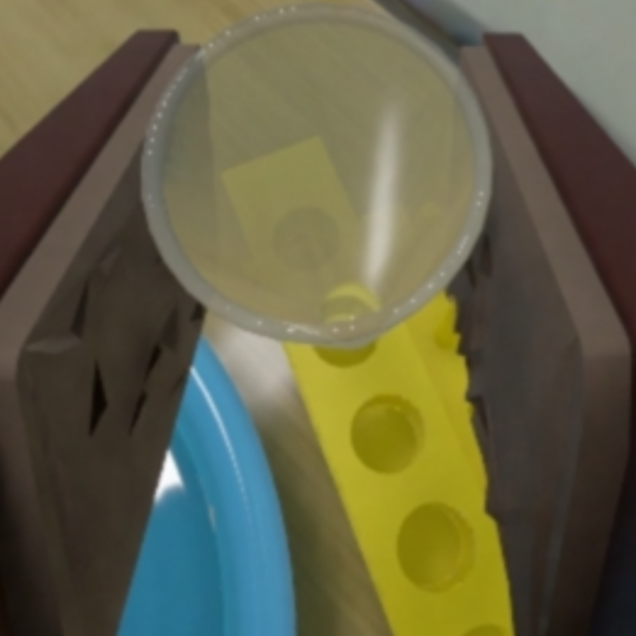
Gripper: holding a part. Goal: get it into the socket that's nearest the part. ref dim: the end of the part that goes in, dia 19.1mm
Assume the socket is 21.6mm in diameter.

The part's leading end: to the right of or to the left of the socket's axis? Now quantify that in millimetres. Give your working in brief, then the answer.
Bottom at [351, 315], socket at [345, 330]
Gap along the axis ≈ 4.6 mm
Pushed straight in, it lands at [351, 318]
Its miss has a component of 6.2 px to the right
Scale that way ≈ 3.28 px/mm
Offset = 6.2 / 3.28 = 1.9 mm
Final answer: 1.9 mm right
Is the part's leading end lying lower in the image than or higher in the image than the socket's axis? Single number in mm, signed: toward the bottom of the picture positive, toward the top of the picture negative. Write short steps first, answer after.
Bottom at [351, 315], socket at [345, 330]
Gap along the axis ≈ 4.6 mm
Pushed straight in, it lands at [351, 318]
Its miss has a component of 11.6 px toward the top of the picture
Scale that way ≈ 3.32 px/mm
Offset = 11.6 / 3.32 = 3.5 mm
Final answer: -3.5
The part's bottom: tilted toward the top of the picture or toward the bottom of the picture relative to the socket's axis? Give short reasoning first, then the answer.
Bottom at [351, 315]
50 mm back along its center line: [349, 306]
If it were straight, that would be at [356, 267]
The difference has a component of 38.2 px toward the bottom of the picture
At about 4.09 px/mm, that's 38.2 / 4.09 = 9.3 mm
Its rear end leans asin(9.3 / 50) = 11° that way, so its bottom points toward the top of the picture
Final answer: up
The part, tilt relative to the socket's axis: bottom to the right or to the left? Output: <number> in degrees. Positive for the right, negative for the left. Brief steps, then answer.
Bottom at [351, 315]
50 mm back along its center line: [349, 306]
If it were straight, that would be at [356, 267]
The difference has a component of 5.0 px to the left
At about 4.14 px/mm, that's 5.0 / 4.14 = 1.2 mm
Its rear end leans asin(1.2 / 50) = 1° that way, so its bottom points to the right
Final answer: 1
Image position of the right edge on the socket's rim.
[381, 331]
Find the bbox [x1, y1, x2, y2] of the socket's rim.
[309, 295, 380, 367]
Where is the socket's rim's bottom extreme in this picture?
[343, 367]
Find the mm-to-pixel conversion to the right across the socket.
3.3
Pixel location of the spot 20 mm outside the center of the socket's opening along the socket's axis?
[345, 314]
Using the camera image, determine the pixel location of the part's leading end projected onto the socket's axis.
[345, 327]
